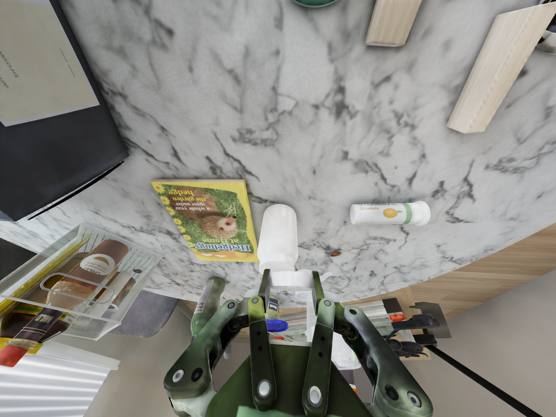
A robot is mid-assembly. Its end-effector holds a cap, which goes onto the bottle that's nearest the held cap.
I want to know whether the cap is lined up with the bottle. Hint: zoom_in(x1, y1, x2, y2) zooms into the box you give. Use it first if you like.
zoom_in(240, 210, 360, 330)
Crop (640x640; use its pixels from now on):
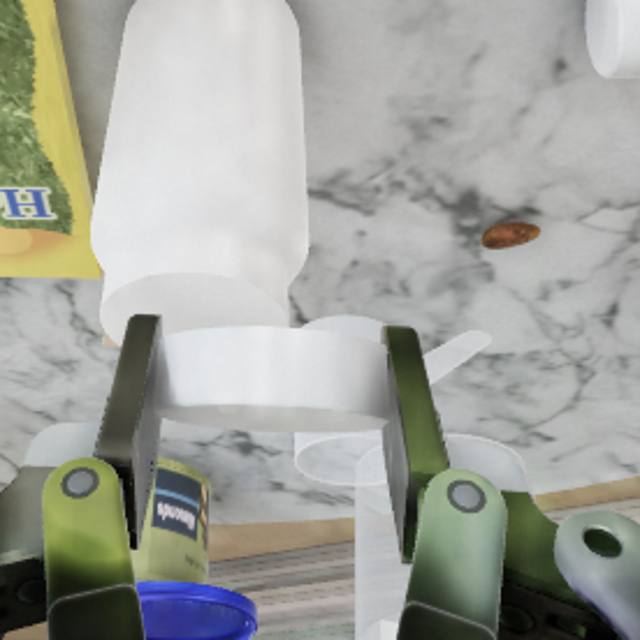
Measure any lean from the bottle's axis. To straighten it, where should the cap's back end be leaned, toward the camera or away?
It should be leaned toward the camera.
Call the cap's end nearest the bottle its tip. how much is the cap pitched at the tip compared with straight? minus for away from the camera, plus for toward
+18.0°
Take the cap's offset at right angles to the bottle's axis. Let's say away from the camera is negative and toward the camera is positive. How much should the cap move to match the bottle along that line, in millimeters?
-8.6 mm
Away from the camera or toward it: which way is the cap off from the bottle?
toward
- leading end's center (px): (272, 349)
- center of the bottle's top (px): (194, 324)
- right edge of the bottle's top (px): (289, 328)
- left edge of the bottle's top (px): (99, 320)
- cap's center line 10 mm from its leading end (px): (272, 403)
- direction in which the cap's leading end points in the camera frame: [0.05, -0.85, 0.52]
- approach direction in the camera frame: [0.05, -0.65, 0.76]
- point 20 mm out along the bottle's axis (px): (188, 417)
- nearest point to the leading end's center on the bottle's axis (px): (191, 366)
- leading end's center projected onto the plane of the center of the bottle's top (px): (272, 306)
